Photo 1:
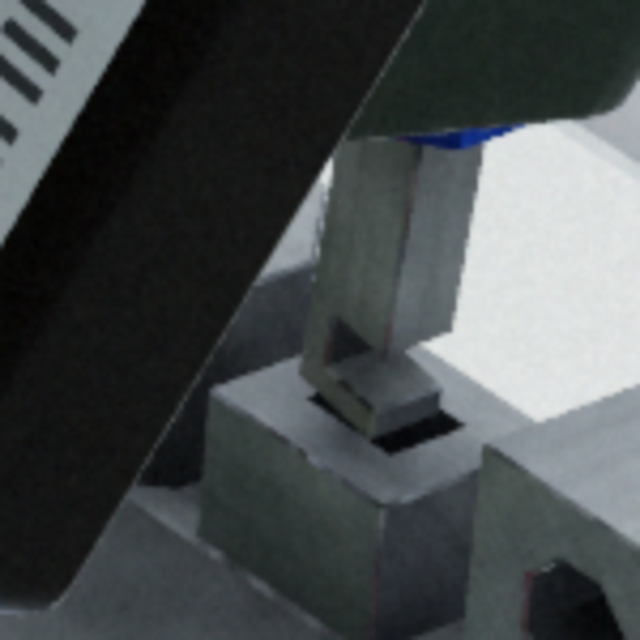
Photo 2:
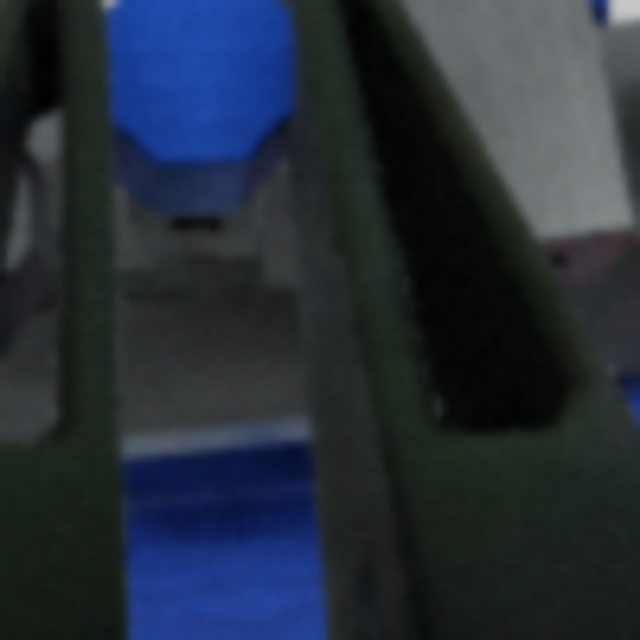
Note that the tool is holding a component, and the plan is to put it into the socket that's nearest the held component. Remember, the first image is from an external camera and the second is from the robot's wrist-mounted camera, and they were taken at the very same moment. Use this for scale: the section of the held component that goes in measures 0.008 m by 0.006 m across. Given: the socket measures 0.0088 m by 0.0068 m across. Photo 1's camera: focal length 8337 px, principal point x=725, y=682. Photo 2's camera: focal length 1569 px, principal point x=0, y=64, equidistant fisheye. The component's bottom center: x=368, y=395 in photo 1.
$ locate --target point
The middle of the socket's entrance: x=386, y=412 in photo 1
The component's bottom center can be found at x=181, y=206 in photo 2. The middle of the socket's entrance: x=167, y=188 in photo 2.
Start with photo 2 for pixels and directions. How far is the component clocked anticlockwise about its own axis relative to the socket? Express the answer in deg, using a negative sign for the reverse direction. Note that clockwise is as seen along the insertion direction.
-2
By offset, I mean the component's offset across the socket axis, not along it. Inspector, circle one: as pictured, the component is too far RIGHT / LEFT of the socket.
Right
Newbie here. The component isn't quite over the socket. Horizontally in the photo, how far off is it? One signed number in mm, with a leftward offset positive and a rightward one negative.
-0.6 mm
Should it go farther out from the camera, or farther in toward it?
Farther out from the camera, 3.4 mm.
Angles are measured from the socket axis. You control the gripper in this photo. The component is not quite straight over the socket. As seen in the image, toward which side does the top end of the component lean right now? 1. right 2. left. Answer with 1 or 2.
1
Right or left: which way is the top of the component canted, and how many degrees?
Right, 7 degrees
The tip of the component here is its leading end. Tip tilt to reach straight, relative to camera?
4° toward the camera.
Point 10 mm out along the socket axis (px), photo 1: x=398, y=282
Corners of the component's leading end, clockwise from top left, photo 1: x=295, y=375, x=366, y=348, x=441, y=415, x=369, y=443
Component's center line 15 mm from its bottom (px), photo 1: x=398, y=214
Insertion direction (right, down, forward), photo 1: [-0.10, 0.84, 0.54]
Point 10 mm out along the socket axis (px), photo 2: x=156, y=157
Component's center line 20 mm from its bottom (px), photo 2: x=187, y=147
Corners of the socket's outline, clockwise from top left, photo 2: x=123, y=162, x=206, y=152, x=213, y=214, x=128, y=224
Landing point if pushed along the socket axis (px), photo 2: x=184, y=215
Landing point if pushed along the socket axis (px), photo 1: x=364, y=435
